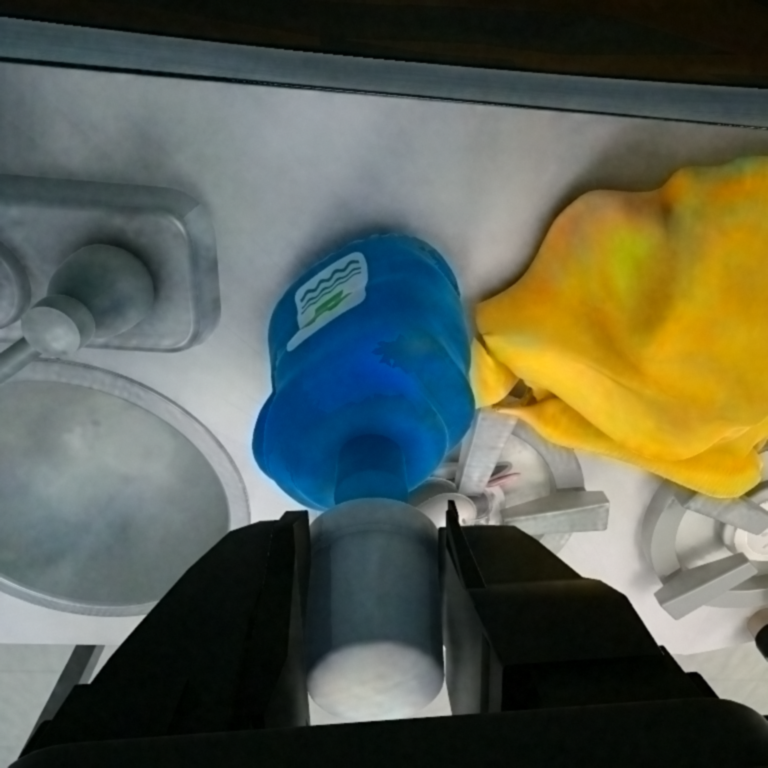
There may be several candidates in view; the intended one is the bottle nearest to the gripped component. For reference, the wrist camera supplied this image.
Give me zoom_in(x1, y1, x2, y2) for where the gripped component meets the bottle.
zoom_in(190, 408, 550, 768)
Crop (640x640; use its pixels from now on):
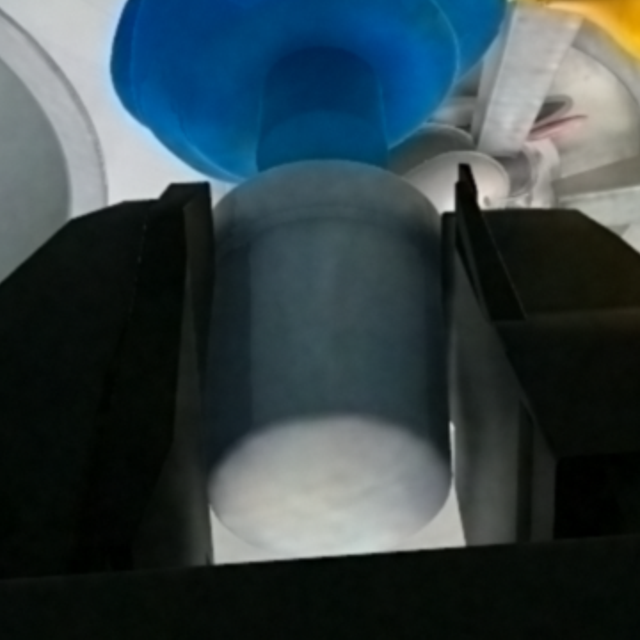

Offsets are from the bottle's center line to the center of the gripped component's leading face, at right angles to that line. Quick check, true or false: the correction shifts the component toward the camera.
False
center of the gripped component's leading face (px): (323,253)
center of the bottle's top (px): (322,162)
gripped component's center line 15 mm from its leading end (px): (327,388)
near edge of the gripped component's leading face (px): (320,155)
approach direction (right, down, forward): [-0.04, -0.49, 0.87]
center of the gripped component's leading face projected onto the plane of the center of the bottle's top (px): (320,144)
